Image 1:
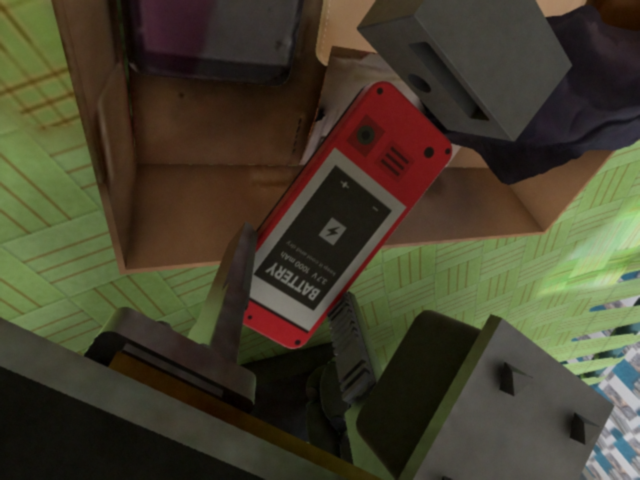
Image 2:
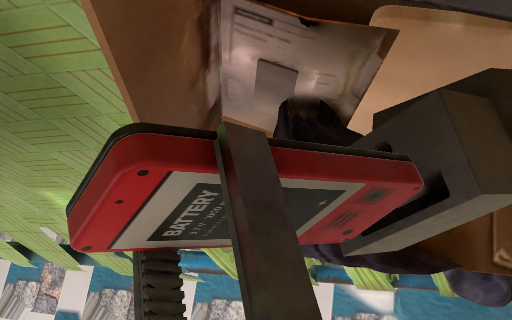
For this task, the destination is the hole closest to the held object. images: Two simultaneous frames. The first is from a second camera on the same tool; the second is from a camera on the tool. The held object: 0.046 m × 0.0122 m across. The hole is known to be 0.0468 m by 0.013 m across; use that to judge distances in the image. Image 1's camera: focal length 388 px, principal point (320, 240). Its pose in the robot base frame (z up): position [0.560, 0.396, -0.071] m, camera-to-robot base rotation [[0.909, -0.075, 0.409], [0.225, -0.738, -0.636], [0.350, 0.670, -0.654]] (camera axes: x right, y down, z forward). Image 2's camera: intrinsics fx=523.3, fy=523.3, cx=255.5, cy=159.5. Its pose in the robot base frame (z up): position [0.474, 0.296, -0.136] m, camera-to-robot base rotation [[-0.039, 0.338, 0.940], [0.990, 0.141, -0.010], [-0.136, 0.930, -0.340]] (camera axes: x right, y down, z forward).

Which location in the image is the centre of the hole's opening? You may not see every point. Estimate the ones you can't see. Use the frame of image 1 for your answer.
(450, 84)

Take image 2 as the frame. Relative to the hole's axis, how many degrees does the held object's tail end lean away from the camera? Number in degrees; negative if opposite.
0

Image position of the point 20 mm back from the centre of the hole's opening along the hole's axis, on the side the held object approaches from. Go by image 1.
(420, 124)

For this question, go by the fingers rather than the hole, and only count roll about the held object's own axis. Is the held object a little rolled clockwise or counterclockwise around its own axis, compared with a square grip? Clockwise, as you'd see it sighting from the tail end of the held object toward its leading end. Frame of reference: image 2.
clockwise

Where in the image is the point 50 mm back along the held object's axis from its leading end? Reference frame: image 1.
(340, 211)

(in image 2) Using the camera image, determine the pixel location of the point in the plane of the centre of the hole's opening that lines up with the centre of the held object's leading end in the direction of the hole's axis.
(410, 201)

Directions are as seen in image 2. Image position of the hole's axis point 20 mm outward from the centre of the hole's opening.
(365, 204)

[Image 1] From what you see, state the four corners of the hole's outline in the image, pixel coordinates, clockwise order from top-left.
(407, 44), (426, 41), (490, 121), (469, 118)

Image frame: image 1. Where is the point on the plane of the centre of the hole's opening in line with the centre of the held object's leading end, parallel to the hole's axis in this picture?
(444, 74)

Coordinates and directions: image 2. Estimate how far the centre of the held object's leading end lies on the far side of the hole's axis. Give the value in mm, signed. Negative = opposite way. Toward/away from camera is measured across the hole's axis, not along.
-6

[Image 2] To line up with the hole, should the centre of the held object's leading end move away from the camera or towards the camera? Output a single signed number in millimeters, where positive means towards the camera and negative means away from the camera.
-6

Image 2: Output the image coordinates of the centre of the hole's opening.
(397, 203)

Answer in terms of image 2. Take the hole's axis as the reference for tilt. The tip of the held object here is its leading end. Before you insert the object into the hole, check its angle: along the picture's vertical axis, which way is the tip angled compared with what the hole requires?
Down

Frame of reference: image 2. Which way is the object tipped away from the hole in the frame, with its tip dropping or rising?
dropping

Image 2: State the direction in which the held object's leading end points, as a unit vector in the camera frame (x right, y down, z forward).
[0.79, 0.07, 0.61]

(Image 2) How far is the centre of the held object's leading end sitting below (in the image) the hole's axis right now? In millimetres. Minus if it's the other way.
-1

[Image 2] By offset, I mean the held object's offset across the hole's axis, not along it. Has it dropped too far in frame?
No

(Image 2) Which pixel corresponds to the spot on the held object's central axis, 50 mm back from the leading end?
(279, 198)

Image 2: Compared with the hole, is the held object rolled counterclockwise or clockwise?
counterclockwise

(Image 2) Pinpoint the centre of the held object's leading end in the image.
(380, 201)

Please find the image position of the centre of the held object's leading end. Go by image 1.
(416, 112)
